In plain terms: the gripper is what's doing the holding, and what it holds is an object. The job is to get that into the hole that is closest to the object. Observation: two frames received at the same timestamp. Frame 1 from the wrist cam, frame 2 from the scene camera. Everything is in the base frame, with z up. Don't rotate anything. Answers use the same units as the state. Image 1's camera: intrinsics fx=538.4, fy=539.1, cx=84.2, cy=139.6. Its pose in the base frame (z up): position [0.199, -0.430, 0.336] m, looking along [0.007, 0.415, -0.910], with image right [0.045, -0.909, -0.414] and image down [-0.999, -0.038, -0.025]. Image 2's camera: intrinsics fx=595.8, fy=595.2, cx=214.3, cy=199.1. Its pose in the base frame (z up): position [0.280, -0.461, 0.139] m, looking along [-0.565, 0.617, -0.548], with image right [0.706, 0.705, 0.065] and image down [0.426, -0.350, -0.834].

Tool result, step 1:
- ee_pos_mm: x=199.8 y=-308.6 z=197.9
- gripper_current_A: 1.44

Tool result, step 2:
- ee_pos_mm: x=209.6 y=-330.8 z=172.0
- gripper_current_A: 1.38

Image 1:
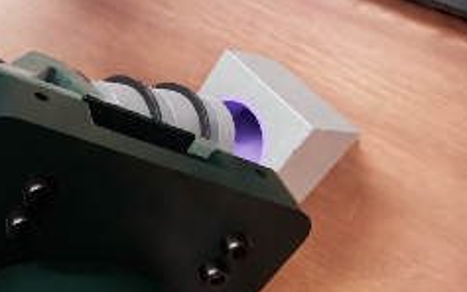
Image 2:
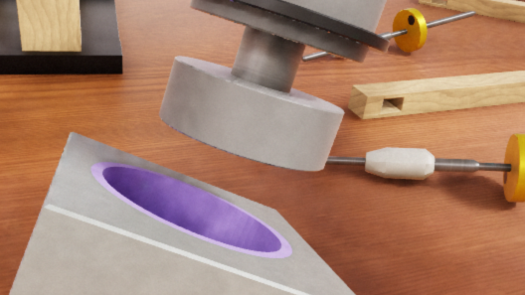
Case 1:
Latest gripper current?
1.38 A
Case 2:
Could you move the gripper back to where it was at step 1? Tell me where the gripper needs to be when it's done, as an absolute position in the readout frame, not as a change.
x=199.8 y=-308.6 z=197.9
